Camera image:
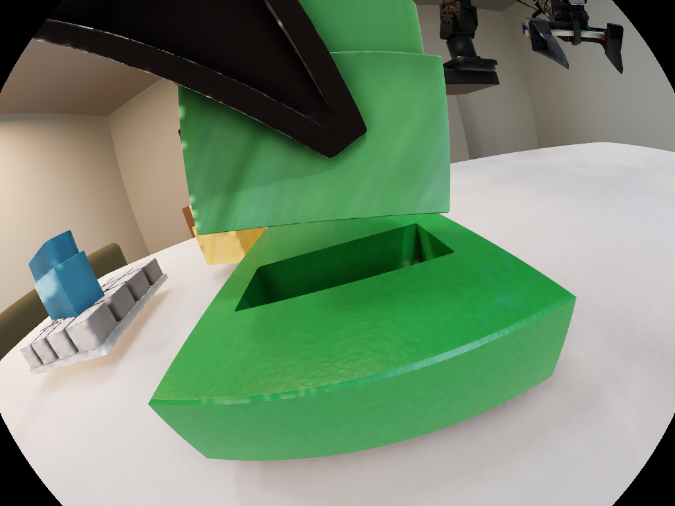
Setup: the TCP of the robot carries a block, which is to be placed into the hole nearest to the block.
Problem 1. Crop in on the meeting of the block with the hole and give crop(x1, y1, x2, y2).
crop(180, 10, 580, 410)
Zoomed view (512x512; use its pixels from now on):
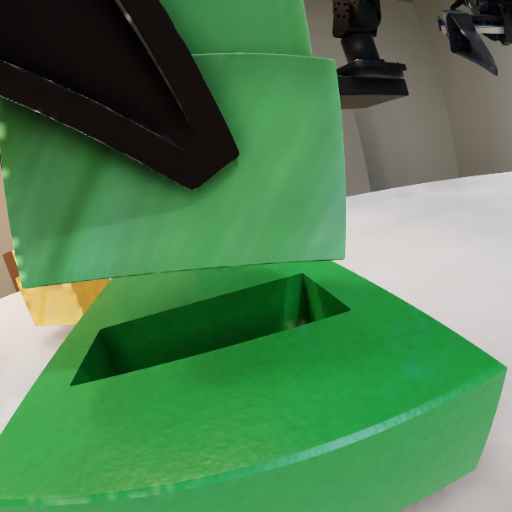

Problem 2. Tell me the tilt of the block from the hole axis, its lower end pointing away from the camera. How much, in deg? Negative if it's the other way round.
+1.2

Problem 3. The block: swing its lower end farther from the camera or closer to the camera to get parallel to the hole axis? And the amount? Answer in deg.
Closer, 1.2 degrees

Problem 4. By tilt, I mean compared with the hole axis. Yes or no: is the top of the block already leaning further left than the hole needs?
no

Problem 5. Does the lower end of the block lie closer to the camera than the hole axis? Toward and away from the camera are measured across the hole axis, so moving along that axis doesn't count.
Yes

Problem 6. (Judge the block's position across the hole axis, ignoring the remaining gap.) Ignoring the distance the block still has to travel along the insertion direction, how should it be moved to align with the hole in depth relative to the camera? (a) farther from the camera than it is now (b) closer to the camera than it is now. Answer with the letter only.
a

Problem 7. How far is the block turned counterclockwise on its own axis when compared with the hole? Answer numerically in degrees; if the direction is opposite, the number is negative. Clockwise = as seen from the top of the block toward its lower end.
-1.1

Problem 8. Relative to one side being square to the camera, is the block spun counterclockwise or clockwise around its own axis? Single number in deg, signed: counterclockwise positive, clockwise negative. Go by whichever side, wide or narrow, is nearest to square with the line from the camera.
-2.4

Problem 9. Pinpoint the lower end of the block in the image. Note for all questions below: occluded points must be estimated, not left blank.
(181, 254)

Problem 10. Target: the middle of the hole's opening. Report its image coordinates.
(203, 321)

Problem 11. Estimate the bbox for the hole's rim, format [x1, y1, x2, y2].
[68, 272, 352, 386]

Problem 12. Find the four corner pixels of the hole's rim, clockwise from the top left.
(100, 329), (302, 272), (352, 310), (68, 386)

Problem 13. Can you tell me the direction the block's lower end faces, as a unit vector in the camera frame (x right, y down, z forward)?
[0.08, 0.93, 0.36]

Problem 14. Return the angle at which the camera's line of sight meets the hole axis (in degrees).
67.6 degrees

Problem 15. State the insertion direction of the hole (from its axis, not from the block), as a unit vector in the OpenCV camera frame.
[0.27, 0.90, 0.35]

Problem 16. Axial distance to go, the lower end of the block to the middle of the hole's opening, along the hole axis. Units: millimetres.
18 mm

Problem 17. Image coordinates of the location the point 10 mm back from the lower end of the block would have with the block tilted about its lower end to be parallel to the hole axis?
(168, 210)
